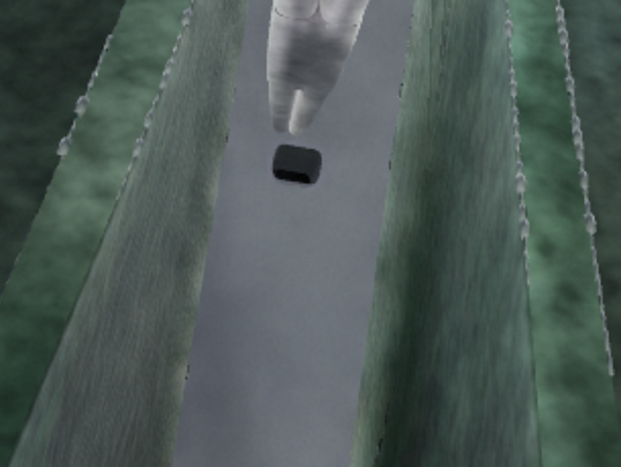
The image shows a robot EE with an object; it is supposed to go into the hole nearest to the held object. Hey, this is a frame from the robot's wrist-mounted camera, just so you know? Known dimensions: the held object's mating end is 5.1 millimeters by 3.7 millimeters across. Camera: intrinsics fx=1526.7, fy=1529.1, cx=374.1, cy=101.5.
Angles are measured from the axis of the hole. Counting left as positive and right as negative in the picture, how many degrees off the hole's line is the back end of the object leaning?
2°

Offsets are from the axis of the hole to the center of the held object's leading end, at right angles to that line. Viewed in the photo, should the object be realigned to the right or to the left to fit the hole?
Right

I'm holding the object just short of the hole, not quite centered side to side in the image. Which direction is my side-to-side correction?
Rightward.

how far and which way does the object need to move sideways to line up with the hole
3.6 mm right

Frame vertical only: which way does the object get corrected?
Toward the top

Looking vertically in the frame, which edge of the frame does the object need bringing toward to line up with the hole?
The top edge

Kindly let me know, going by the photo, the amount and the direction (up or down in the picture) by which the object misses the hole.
Down, 3.0 mm
